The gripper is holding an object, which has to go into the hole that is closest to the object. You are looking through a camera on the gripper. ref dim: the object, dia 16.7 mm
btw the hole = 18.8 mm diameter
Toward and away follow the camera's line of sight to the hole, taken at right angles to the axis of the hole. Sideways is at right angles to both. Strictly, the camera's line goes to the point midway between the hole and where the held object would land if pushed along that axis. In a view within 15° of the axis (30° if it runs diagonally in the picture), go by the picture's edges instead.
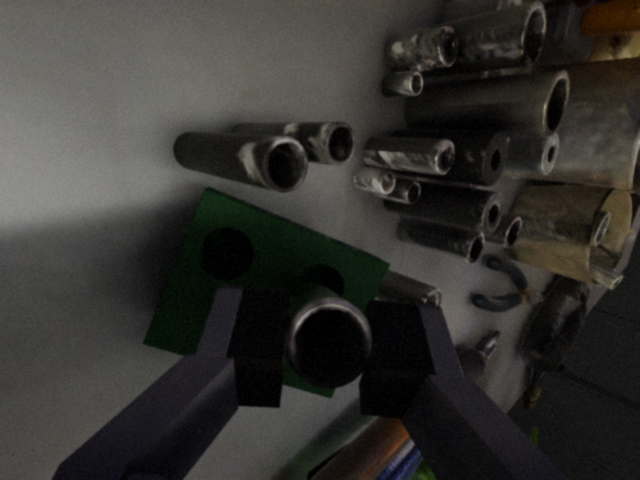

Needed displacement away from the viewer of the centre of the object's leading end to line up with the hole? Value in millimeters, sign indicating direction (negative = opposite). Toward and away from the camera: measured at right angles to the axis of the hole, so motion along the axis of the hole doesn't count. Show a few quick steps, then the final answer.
Leading end at [313, 306], hole at [320, 289]
Gap along the axis ≈ 2.6 mm
Pushed straight in, it lands at [311, 303]
Its miss has a component of 8.1 px away from the viewer
Scale that way ≈ 2.52 px/mm
Offset = 8.1 / 2.52 = 3.2 mm
Answer: -3.2

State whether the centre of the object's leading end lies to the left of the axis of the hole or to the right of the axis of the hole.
Left

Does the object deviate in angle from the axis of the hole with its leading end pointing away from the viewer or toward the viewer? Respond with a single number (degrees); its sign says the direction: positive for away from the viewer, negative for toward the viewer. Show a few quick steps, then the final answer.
If it were straight, the object would be seen about 22° from end-on
It's seen about 7° from end-on
Its back end leans 22 - 7 = 15° toward the viewer, so its leading end points away from the viewer
Answer: +15
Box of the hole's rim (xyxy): [294, 264, 344, 313]
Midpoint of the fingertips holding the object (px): [326, 308]
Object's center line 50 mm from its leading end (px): [324, 331]
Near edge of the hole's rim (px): [307, 268]
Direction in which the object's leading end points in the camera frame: [-0.07, 0.08, 0.99]
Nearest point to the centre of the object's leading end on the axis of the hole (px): [321, 291]
